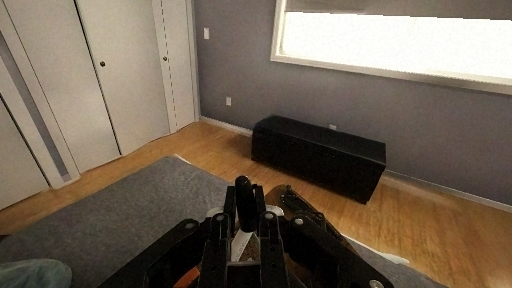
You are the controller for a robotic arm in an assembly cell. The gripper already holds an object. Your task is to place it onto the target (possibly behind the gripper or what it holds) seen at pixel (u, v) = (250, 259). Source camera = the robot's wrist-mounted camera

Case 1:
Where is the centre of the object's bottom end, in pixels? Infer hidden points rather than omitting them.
(249, 224)
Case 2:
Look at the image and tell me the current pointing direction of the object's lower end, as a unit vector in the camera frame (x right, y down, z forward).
[0.11, 0.91, 0.40]
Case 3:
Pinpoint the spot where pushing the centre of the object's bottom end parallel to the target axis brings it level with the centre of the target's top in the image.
(249, 251)
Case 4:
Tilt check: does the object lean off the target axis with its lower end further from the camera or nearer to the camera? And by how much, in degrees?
nearer, 5 degrees
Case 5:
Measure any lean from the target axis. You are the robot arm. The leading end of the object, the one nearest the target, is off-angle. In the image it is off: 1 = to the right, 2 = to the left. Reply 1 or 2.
1
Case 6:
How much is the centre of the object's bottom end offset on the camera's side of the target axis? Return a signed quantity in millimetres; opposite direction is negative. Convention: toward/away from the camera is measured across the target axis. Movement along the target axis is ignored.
-7.9
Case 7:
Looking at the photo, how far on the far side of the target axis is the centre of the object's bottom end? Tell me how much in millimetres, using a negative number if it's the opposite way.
7.9
